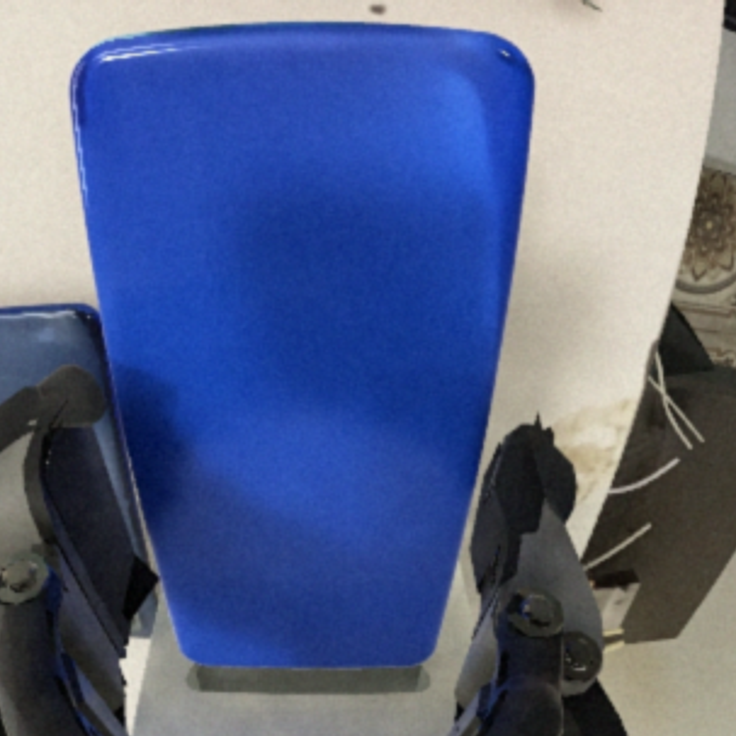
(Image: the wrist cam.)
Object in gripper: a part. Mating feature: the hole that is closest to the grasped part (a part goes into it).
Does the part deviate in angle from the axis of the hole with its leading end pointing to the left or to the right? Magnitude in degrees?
1° right

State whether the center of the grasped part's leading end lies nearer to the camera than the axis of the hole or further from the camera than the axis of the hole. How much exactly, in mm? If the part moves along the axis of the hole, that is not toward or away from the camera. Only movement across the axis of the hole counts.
1.7 mm nearer

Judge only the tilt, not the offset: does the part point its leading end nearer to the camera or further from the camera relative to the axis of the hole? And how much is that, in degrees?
1° further

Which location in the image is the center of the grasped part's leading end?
[307, 662]

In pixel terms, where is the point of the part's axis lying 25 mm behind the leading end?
[306, 612]

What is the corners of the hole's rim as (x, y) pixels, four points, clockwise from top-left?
[189, 660], [428, 662], [432, 691], [184, 690]

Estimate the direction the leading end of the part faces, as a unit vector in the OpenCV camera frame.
[0.00, 0.79, 0.62]

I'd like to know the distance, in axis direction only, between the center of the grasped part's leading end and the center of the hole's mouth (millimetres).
12.1

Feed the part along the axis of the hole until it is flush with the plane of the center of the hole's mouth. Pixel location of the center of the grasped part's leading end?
[306, 683]

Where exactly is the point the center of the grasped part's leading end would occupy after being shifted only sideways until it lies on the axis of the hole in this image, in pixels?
[308, 657]

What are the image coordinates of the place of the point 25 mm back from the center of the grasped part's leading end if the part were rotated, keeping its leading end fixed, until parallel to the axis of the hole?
[307, 611]
